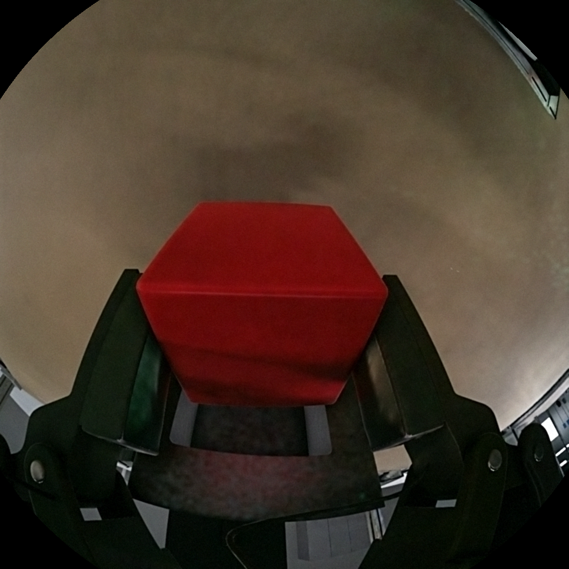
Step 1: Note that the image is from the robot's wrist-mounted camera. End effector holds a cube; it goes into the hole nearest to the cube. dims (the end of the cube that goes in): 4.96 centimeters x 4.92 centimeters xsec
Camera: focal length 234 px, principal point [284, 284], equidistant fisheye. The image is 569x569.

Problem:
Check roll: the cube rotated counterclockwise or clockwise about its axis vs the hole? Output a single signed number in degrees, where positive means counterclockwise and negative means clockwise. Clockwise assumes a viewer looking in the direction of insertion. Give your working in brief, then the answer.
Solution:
Across its leading end, its midline runs from [200, 348] to [324, 349]
Matched to the hole, that would run from [200, 346] to [324, 351]
So it's rolled about 2° counterclockwise
So: 2
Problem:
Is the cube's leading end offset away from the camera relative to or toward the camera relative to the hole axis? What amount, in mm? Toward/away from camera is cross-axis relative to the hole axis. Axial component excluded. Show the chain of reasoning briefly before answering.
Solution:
Leading end at [262, 350], hole at [253, 387]
Gap along the axis ≈ 4.9 mm
Pushed straight in, it lands at [261, 358]
Its miss has a component of 29.8 px away from the camera
Scale that way ≈ 2.07 px/mm
Offset = 29.8 / 2.07 = 14.4 mm
So: 14.4 mm away
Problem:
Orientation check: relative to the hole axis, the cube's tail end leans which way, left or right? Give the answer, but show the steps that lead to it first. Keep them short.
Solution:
Leading end at [262, 350]
50 mm back along its center line: [263, 227]
If it were straight, that would be at [278, 223]
The difference has a component of 14.6 px left
At about 3.8 px/mm, that's 14.6 / 3.8 = 3.8 mm
Its tail end leans asin(3.8 / 50) = 4° that way, so its leading end points right
So: Left
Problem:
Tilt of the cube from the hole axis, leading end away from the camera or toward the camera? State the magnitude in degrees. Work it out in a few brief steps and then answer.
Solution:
Leading end at [262, 350]
50 mm back along its center line: [263, 227]
If it were straight, that would be at [278, 223]
The difference has a component of 4.8 px toward the camera
At about 1.15 px/mm, that's 4.8 / 1.15 = 4.2 mm
Its tail end leans asin(4.2 / 50) = 5° that way, so its leading end points away from the camera
So: 5° away
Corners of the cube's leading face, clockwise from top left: [210, 306], [314, 308], [335, 405], [189, 404]
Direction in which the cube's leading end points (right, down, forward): [-0.07, 0.80, 0.60]
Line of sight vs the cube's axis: 37°
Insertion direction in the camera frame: [-0.14, 0.84, 0.52]
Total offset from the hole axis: 14.5 mm
